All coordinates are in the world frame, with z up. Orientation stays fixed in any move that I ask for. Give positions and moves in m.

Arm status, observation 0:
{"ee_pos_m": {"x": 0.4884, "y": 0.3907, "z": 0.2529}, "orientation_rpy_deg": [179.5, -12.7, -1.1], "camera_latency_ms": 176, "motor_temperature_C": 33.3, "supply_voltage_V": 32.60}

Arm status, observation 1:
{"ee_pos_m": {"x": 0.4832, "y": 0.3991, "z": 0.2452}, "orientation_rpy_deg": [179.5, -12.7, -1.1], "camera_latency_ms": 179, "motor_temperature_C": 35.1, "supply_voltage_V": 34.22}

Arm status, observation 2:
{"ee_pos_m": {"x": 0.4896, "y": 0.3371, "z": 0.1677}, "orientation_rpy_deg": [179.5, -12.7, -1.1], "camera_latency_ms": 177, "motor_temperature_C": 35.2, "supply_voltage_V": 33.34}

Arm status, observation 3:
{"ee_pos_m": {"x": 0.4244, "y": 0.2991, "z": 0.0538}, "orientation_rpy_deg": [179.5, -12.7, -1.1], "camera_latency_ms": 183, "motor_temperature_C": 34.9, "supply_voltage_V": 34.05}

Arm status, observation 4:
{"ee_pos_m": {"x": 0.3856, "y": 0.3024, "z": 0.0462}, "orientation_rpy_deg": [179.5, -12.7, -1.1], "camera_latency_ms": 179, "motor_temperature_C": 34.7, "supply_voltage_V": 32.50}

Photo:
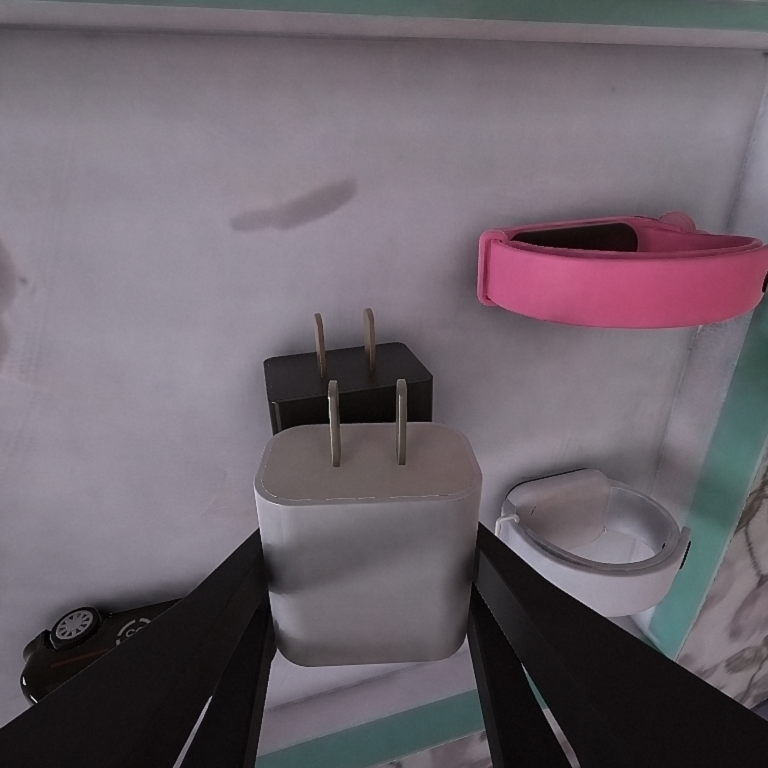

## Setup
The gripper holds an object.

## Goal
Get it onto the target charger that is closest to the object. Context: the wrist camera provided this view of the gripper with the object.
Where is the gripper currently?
{"x": 0.3856, "y": 0.3024, "z": 0.0462}

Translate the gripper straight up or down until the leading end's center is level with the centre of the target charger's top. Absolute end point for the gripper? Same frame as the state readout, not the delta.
{"x": 0.3856, "y": 0.3024, "z": 0.0386}

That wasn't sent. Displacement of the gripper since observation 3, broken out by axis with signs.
{"x": -0.0388, "y": 0.0033, "z": -0.0076}
